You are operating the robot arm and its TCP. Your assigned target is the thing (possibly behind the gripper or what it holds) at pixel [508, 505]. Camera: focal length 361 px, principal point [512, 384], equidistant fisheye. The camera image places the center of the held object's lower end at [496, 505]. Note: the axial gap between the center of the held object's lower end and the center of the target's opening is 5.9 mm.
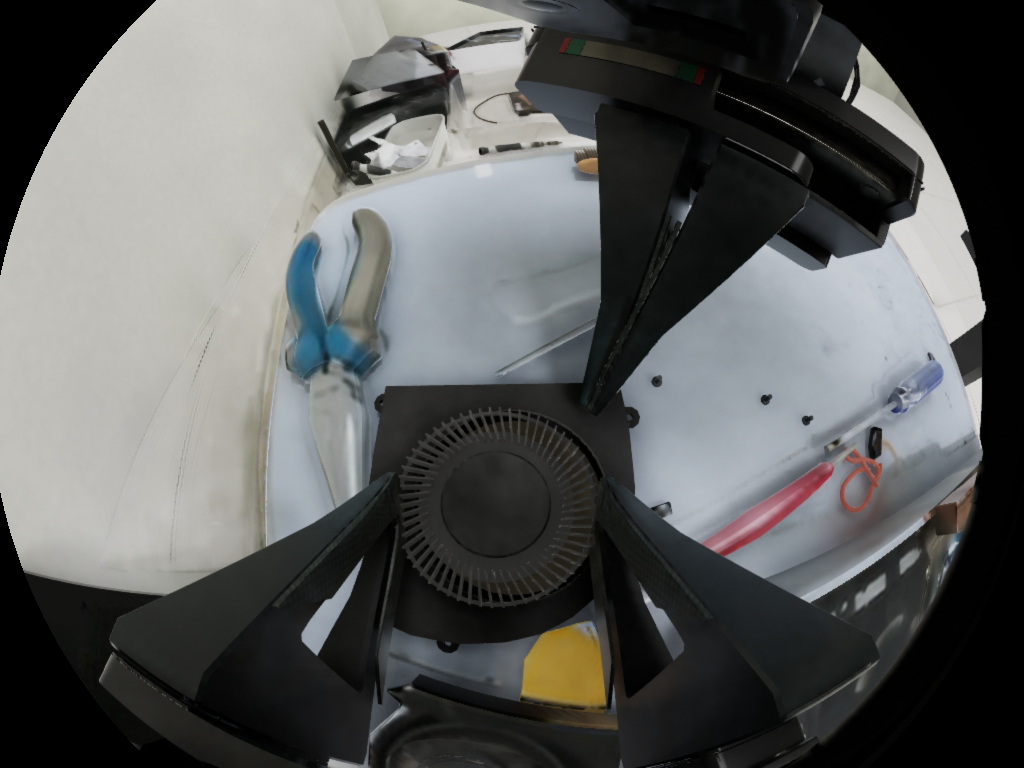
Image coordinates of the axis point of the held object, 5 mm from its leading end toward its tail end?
[495, 502]

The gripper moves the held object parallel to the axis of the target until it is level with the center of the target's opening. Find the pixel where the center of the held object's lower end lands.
[498, 506]

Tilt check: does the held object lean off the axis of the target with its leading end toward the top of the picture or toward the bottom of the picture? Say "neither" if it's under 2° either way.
down

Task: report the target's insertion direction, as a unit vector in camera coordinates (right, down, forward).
[0.11, 0.36, 0.93]

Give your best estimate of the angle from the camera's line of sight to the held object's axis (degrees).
9°

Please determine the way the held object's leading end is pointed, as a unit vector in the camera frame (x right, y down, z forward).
[-0.02, 0.47, 0.88]

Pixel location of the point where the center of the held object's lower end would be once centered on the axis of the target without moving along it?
[506, 505]
